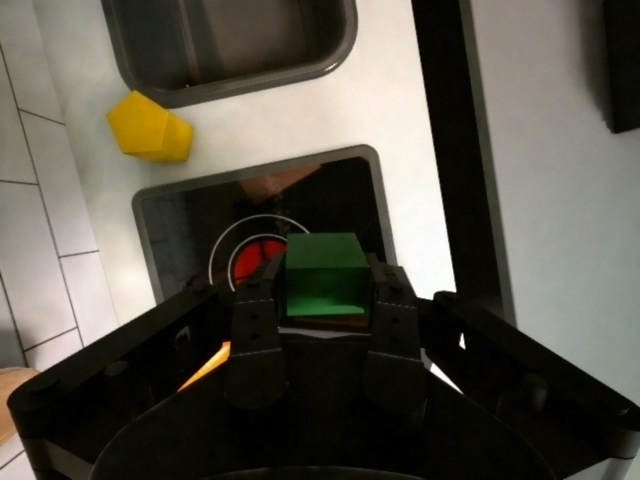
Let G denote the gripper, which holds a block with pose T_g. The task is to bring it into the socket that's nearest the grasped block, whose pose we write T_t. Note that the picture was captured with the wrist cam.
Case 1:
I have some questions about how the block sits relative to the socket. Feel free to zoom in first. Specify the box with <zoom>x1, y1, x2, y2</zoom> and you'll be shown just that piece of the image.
<zoom>230, 140, 480, 390</zoom>
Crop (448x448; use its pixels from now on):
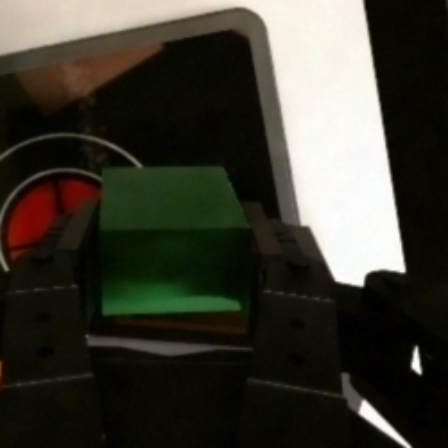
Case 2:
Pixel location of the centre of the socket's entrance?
(195, 281)
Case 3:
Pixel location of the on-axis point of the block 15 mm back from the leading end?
(167, 228)
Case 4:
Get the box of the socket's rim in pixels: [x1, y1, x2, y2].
[124, 242, 271, 329]
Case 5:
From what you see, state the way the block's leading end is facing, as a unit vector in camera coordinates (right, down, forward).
[-0.02, 0.91, 0.42]
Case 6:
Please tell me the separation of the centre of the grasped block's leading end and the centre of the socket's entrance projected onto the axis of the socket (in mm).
5
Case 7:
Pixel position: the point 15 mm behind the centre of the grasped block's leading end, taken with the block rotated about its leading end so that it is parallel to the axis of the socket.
(170, 227)
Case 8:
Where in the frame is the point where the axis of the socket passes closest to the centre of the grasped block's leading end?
(197, 267)
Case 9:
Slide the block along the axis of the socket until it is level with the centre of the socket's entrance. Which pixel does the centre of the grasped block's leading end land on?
(165, 285)
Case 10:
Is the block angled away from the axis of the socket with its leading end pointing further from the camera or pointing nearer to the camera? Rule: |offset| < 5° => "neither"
neither
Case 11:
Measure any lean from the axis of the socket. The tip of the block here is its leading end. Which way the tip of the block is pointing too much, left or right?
It points too much to the right.
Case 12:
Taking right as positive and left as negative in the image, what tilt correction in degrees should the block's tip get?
-3°
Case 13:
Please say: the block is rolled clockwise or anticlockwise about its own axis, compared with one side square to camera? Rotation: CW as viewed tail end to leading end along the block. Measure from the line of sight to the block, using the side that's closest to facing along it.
Anticlockwise
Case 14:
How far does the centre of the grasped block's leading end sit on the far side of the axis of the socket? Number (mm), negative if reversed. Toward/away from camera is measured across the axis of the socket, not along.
-4
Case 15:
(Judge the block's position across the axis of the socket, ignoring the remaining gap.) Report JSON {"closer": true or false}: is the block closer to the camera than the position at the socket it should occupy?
{"closer": true}
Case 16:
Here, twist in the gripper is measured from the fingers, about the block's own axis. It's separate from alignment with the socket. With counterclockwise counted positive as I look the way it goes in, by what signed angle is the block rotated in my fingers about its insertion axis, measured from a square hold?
6°
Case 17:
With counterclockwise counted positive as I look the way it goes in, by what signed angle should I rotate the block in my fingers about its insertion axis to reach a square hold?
-6°
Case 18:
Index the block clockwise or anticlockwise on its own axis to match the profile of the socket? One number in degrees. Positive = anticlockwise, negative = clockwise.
-6
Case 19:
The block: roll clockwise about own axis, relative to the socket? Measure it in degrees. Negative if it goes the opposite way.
-6
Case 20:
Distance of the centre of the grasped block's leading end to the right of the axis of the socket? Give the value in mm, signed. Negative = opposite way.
-9
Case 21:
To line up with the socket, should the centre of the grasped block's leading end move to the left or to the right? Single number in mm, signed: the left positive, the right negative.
-9
